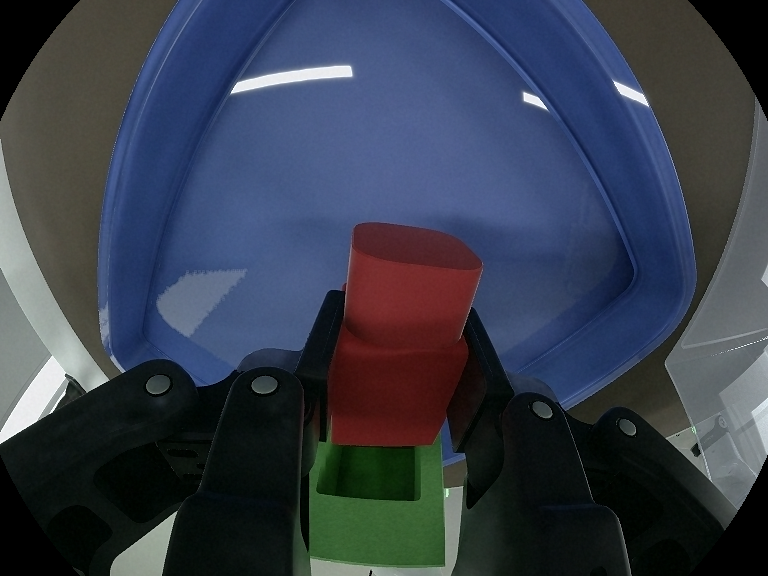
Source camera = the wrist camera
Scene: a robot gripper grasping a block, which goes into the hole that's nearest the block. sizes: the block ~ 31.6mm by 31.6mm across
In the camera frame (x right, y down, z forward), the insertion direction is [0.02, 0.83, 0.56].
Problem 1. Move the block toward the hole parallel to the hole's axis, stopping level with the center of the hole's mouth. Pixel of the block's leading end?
(381, 421)
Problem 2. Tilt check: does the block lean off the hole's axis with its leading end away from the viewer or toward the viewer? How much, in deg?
Toward, 6°
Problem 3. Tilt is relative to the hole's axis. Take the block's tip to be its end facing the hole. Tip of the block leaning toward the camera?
Yes
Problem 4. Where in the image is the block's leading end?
(380, 407)
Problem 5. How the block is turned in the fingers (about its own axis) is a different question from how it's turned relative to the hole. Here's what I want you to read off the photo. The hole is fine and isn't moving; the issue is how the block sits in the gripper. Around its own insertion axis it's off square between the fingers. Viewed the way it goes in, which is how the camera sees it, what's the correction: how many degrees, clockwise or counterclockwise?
8 degrees clockwise
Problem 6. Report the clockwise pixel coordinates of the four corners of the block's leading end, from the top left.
(334, 371), (417, 376), (434, 445), (330, 444)
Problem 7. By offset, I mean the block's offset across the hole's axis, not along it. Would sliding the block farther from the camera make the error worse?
Yes
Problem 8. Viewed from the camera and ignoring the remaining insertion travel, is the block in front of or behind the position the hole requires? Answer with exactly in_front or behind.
behind
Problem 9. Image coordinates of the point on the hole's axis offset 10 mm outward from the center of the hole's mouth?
(369, 442)
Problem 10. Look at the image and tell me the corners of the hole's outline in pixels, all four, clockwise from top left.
(331, 411), (420, 415), (420, 500), (315, 493)
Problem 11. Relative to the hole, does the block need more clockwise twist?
Yes.
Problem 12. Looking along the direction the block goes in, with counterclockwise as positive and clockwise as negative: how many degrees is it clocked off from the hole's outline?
8°
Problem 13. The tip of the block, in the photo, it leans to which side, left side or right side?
left
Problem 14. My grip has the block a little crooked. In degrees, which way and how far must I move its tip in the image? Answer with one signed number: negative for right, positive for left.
-11°
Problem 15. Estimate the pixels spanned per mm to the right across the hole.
3.0
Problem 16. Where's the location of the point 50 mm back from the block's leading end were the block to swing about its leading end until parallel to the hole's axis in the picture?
(372, 280)
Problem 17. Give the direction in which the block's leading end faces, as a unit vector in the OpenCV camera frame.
[-0.15, 0.88, 0.45]
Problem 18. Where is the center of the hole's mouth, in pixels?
(371, 454)
